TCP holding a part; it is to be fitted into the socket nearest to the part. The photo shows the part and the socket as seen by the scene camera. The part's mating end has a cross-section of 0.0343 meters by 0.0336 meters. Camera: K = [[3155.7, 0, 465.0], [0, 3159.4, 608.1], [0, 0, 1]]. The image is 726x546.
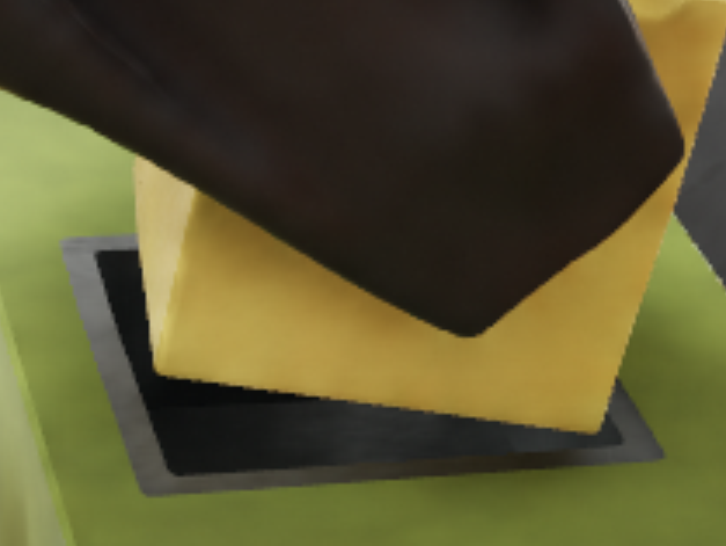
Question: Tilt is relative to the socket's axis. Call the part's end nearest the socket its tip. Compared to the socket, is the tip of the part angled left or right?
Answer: Left.
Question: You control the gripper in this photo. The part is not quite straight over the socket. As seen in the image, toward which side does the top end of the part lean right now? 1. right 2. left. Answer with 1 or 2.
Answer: 1
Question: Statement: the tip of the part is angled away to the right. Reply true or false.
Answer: false
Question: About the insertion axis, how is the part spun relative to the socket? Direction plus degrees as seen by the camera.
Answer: CW 7°
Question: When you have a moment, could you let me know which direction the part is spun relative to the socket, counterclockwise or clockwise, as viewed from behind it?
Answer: Clockwise
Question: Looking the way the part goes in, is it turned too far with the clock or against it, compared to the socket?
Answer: With it
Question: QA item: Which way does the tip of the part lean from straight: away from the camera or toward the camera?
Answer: The tip leans 2° toward the camera.
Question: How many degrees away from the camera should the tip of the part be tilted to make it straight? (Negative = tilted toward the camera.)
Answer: 2°
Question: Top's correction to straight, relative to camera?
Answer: 2° toward the camera.
